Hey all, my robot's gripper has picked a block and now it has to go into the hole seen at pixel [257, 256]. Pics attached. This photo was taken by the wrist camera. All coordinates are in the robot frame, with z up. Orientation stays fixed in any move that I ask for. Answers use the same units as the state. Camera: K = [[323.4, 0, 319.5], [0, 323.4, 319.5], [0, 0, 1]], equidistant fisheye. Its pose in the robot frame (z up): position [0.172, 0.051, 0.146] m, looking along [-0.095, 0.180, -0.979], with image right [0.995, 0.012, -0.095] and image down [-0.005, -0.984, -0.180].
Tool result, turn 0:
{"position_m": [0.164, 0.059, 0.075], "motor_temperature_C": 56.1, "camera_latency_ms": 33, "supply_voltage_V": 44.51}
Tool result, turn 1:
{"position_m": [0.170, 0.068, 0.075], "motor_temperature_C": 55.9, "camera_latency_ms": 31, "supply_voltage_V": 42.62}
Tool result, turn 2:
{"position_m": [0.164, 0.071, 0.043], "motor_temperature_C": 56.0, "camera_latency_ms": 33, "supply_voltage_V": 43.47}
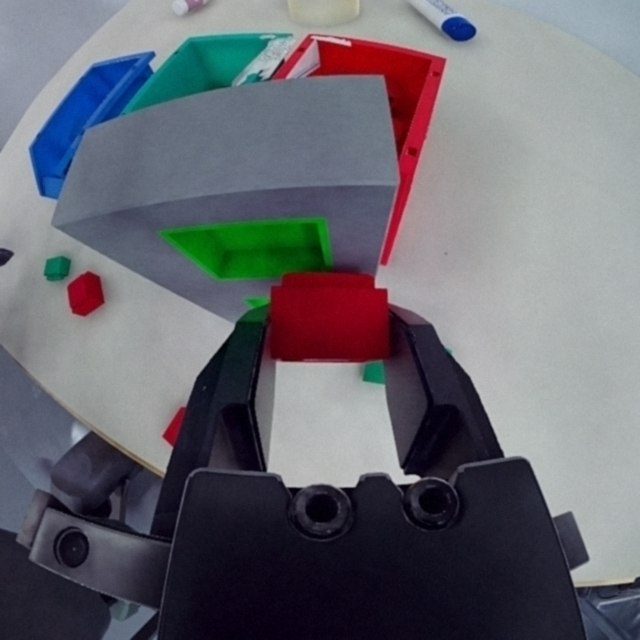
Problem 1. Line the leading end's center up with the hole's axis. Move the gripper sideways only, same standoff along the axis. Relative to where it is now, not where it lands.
[-0.018, 0.000, 0.016]
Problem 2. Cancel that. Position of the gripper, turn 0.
[0.164, 0.059, 0.075]
